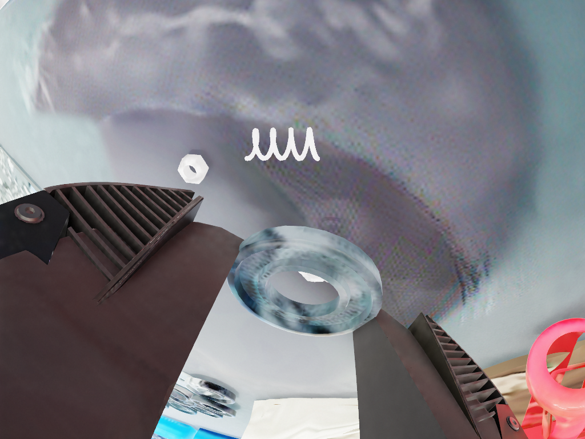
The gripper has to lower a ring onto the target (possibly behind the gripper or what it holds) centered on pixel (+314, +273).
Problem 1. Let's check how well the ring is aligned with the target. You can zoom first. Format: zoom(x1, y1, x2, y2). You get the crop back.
zoom(210, 200, 430, 420)
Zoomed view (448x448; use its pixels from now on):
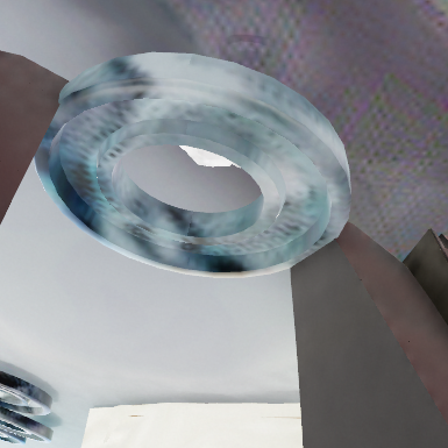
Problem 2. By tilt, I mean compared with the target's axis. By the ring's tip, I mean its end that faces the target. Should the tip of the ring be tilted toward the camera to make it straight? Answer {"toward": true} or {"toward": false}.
{"toward": false}
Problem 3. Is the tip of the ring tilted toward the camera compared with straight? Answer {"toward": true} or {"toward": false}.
{"toward": true}
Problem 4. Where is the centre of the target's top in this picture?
[212, 149]
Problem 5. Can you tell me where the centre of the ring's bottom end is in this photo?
[193, 169]
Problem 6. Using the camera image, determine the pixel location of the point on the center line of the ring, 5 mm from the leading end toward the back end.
[186, 195]
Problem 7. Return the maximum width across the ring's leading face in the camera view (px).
307
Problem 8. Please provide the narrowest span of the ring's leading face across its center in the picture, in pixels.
189
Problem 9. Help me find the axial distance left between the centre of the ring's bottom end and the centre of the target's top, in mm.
5
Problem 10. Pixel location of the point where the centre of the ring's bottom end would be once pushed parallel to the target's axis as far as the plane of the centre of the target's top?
[198, 144]
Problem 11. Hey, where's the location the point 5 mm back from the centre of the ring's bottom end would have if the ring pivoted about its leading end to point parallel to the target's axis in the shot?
[187, 194]
